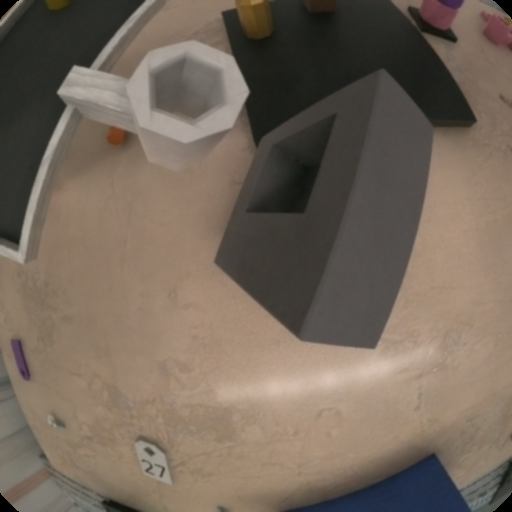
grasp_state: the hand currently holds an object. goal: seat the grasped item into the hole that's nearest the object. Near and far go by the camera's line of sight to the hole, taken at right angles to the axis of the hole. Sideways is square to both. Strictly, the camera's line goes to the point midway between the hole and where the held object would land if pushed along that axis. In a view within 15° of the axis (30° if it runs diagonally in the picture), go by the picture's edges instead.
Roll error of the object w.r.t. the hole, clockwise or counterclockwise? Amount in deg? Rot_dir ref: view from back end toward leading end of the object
1° clockwise
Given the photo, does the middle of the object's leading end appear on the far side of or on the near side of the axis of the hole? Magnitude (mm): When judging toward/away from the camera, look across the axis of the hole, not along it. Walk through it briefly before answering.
Leading end at [221, 132], hole at [283, 169]
Gap along the axis ≈ 24.6 mm
Pushed straight in, it lands at [282, 162]
Its miss has a component of 4.2 px to the far side
Scale that way ≈ 1.0 px/mm
Offset = 4.2 / 1.0 = 4.2 mm
=> 4.2 mm to the far side
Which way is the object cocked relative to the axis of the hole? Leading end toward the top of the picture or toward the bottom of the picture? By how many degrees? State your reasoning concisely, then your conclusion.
Leading end at [221, 132]
50 mm back along its center line: [92, 86]
If it were straight, that would be at [92, 85]
The difference has a component of 0.6 px toward the bottom of the picture
At about 2.91 px/mm, that's 0.6 / 2.91 = 0.2 mm
Its back end leans asin(0.2 / 50) = 0° that way
=> 0°
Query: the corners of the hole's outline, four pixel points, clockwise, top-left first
[271, 145], [337, 112], [304, 213], [245, 212]
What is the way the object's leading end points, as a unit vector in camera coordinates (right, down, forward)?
[0.86, 0.30, 0.41]
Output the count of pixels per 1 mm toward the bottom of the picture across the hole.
2.8
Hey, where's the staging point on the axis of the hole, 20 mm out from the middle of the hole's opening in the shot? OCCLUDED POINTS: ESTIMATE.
[232, 143]
